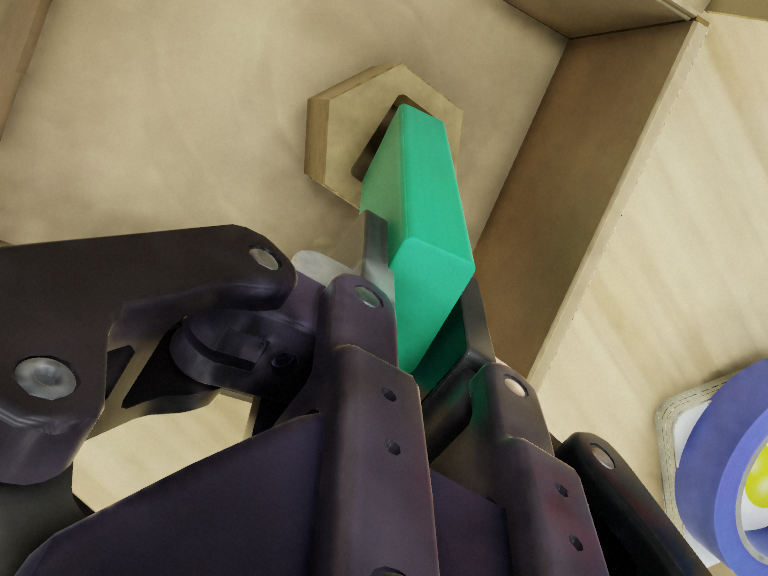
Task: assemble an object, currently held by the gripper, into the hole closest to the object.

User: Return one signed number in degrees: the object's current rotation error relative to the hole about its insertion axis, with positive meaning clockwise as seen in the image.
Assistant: -11
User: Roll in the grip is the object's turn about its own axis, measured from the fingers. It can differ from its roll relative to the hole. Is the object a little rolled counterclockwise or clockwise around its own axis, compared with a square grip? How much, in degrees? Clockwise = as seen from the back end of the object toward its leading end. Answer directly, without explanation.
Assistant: 10 deg counterclockwise
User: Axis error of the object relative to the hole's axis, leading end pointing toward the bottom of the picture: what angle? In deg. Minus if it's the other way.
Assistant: -18
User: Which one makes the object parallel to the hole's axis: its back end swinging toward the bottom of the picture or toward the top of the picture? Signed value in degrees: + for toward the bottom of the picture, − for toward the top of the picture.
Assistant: -18
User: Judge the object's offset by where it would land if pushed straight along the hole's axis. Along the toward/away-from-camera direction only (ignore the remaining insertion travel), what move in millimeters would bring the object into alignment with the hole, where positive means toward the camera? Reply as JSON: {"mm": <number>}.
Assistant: {"mm": 1.2}
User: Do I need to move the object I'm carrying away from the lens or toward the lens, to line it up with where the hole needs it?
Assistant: I need to move it toward the lens.
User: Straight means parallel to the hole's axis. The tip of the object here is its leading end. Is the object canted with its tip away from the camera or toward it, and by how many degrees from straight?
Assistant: Tip away from the camera, 13°
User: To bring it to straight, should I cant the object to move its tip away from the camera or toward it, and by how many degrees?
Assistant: Tip toward the camera, 13°
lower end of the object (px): [402, 154]
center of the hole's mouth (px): [394, 147]
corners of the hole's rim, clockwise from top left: [400, 91], [440, 121], [389, 201], [348, 173]
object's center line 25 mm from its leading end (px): [404, 185]
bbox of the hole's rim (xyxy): [348, 91, 440, 201]
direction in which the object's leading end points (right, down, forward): [0.01, -0.50, 0.87]
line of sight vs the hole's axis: 18 deg
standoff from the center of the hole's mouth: 5.8 mm
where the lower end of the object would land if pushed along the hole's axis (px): [397, 153]
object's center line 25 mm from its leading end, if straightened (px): [431, 161]
